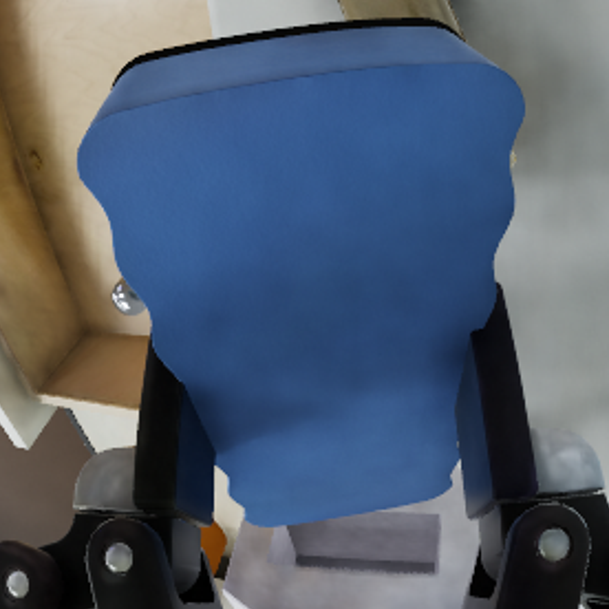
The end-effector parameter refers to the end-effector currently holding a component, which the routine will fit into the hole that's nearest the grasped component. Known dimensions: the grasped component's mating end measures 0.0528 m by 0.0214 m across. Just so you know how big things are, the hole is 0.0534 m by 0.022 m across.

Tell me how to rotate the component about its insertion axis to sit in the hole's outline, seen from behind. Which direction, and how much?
Clockwise, 15.7 degrees
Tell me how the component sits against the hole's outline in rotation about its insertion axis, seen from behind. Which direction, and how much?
Counterclockwise, 15.7 degrees
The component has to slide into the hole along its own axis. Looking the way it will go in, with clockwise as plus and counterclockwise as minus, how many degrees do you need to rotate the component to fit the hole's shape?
+15.7°
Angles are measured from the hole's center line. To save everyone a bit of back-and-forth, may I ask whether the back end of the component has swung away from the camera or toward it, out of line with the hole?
Toward
